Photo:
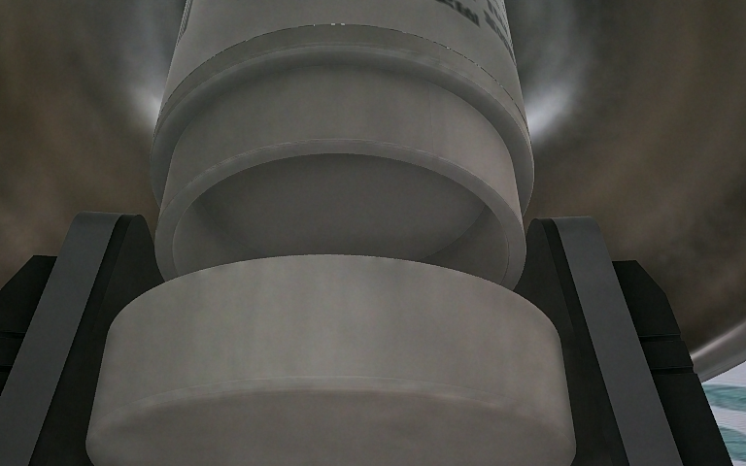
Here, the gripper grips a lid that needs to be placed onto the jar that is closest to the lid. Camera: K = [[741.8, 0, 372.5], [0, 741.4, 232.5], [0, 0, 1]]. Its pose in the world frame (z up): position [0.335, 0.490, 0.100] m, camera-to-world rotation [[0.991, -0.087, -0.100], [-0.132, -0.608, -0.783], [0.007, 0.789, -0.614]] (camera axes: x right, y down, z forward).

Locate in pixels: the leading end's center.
(336, 364)

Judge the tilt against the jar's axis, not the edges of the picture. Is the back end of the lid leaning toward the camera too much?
No

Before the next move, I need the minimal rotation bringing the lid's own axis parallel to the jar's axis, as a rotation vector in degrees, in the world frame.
[-6, 1, 0]

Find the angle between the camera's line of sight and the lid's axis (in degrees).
68

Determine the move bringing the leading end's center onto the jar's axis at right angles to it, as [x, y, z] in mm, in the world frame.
[1.4, 5.9, 0.0]

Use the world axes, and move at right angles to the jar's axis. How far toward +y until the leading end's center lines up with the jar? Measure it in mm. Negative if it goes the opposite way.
5.9

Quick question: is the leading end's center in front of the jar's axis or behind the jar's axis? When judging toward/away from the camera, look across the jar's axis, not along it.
behind

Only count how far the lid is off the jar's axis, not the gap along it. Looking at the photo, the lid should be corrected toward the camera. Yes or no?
Yes

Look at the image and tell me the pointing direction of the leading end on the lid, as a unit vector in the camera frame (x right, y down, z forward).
[-0.01, -0.85, 0.53]

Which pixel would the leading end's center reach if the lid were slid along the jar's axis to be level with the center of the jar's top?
(338, 297)

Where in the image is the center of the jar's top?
(341, 269)

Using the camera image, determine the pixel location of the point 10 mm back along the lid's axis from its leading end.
(334, 451)

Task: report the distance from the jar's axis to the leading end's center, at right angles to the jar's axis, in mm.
6.1
